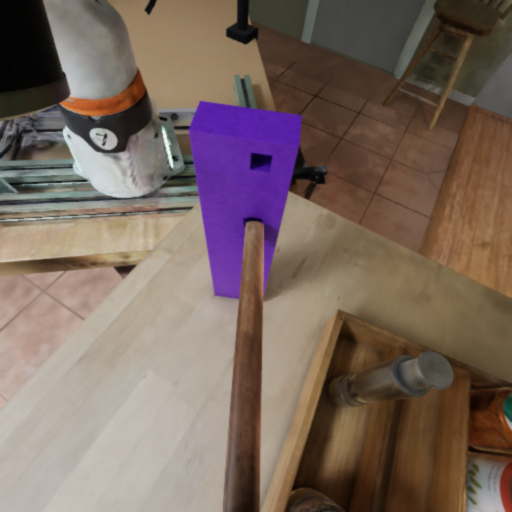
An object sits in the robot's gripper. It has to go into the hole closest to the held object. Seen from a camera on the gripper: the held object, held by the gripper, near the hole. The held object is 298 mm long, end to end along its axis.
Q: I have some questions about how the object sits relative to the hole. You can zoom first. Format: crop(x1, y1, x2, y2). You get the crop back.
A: crop(200, 200, 300, 300)
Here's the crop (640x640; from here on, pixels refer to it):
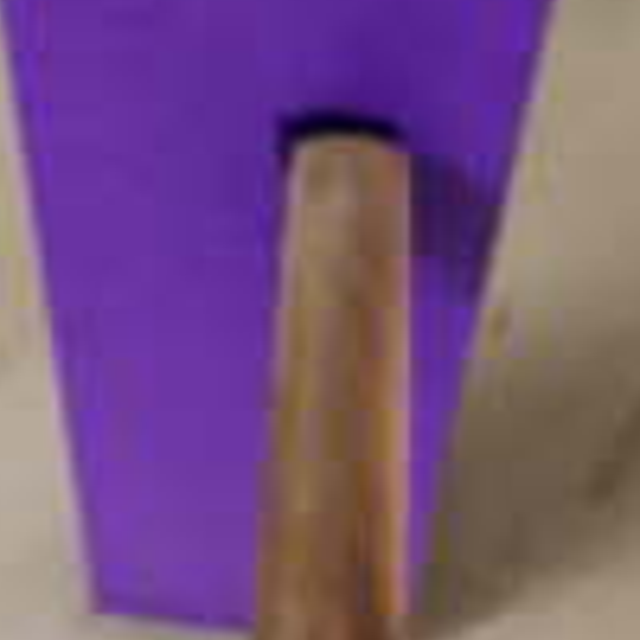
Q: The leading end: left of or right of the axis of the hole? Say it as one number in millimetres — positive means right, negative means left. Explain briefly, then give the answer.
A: Leading end at [348, 168], hole at [347, 159]
Gap along the axis ≈ 3.1 mm
Pushed straight in, it lands at [351, 147]
Its miss has a component of 2.6 px right
Scale that way ≈ 8.72 px/mm
Offset = 2.6 / 8.72 = 0.3 mm
=> 0.3
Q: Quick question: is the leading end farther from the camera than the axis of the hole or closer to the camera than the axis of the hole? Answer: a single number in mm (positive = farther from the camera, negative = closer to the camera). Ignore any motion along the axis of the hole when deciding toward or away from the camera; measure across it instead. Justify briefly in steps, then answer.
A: Leading end at [348, 168], hole at [347, 159]
Gap along the axis ≈ 3.1 mm
Pushed straight in, it lands at [351, 147]
Its miss has a component of 13.3 px closer to the camera
Scale that way ≈ 5.27 px/mm
Offset = 13.3 / 5.27 = 2.5 mm
=> -2.5
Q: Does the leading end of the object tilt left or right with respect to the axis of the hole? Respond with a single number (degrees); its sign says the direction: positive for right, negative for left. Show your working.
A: Leading end at [348, 168]
30 mm back along its center line: [336, 399]
If it were straight, that would be at [310, 397]
The difference has a component of 26.8 px right
At about 9.55 px/mm, that's 26.8 / 9.55 = 2.8 mm
Its rear end leans asin(2.8 / 30) = 5° that way, so its leading end points left
=> -5
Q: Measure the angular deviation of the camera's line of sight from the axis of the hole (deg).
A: 53 degrees
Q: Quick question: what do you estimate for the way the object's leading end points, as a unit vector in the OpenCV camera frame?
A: [0.04, -0.86, 0.51]
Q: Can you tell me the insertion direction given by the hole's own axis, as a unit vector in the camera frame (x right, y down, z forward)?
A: [0.13, -0.85, 0.51]
